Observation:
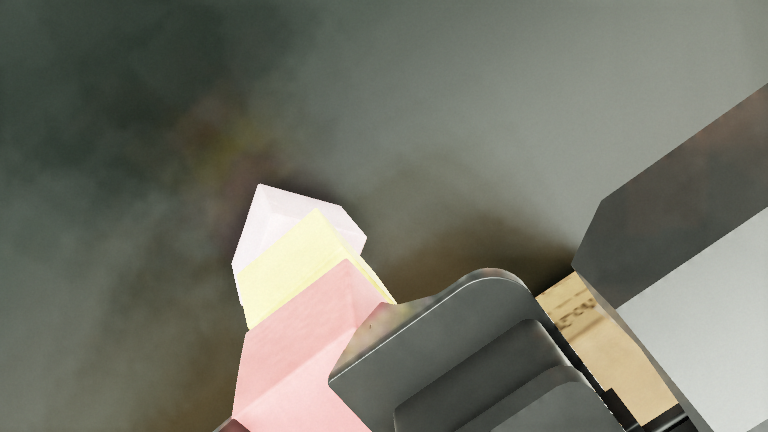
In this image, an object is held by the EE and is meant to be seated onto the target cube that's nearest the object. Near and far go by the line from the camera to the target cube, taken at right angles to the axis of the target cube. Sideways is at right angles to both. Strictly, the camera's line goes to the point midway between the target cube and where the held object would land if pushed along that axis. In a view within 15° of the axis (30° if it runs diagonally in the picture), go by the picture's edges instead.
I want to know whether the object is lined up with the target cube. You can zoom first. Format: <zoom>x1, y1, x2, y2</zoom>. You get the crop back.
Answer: <zoom>200, 162, 470, 432</zoom>
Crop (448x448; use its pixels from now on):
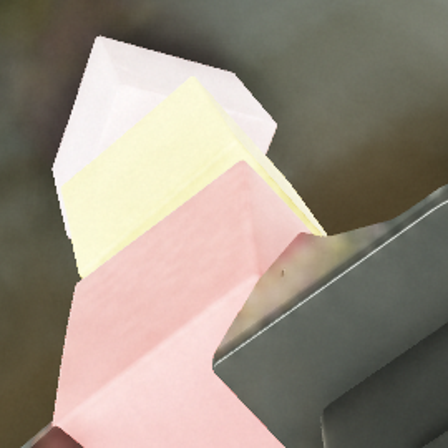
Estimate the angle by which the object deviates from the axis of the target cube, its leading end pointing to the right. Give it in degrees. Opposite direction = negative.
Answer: 11
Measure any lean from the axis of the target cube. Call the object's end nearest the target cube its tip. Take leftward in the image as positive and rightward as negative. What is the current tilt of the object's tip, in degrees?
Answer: -11°
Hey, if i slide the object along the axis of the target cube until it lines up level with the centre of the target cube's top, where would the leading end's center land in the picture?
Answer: (218, 268)
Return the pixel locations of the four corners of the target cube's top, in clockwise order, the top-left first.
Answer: (75, 275), (238, 138), (350, 264), (203, 389)
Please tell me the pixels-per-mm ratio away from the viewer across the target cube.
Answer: 4.8
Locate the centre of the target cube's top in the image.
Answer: (220, 269)
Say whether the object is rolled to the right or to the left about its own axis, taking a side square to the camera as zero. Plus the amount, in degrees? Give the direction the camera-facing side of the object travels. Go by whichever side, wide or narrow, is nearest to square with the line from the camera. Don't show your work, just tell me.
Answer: left, 35°
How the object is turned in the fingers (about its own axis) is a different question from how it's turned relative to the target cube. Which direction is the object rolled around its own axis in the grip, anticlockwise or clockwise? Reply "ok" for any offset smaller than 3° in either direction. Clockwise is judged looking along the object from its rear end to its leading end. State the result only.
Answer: ok
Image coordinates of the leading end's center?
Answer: (228, 290)
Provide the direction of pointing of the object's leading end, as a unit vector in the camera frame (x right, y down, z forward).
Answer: [-0.12, -0.36, 0.92]
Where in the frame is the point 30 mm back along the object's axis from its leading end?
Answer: (239, 410)
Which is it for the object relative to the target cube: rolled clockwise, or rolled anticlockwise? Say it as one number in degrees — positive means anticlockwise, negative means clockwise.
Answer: 1
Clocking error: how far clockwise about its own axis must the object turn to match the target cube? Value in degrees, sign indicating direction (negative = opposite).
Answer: 1
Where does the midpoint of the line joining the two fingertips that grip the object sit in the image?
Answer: (235, 308)
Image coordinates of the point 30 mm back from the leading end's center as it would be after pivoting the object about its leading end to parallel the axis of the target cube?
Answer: (282, 401)
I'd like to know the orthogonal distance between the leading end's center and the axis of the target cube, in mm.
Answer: 0.4 mm
